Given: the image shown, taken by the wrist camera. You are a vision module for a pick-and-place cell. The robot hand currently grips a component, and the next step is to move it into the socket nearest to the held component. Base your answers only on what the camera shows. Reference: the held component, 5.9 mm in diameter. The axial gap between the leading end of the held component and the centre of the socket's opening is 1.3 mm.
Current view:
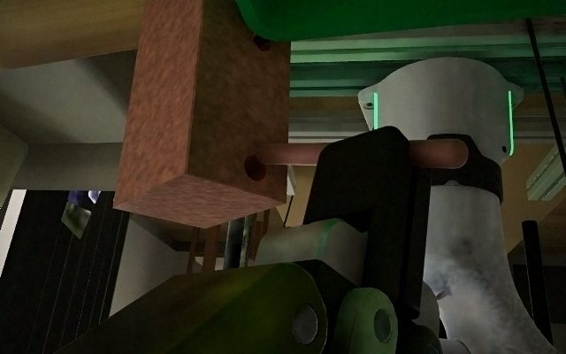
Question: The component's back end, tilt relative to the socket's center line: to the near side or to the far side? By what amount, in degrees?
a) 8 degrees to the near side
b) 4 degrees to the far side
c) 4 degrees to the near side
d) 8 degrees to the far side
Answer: a
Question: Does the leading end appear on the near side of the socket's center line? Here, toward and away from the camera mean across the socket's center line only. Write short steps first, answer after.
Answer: Leading end at (261, 154), socket at (255, 167)
Gap along the axis ≈ 1.3 mm
Pushed straight in, it lands at (258, 155)
Its miss has a component of 8.1 px to the far side
Scale that way ≈ 2.43 px/mm
Offset = 8.1 / 2.43 = 3.3 mm
=> No
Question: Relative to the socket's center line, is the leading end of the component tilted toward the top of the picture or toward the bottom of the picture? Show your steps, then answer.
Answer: Leading end at (261, 154)
50 mm back along its center line: (398, 153)
If it were straight, that would be at (400, 93)
The difference has a component of 54.5 px toward the bottom of the picture
At about 4.43 px/mm, that's 54.5 / 4.43 = 12.3 mm
Its back end leans asin(12.3 / 50) = 14° that way, so its leading end points toward the top of the picture
=> Up
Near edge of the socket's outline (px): (245, 172)
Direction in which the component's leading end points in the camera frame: [-0.64, -0.03, 0.76]
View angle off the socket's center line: 42 degrees
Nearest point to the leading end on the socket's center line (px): (258, 166)
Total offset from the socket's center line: 4.5 mm
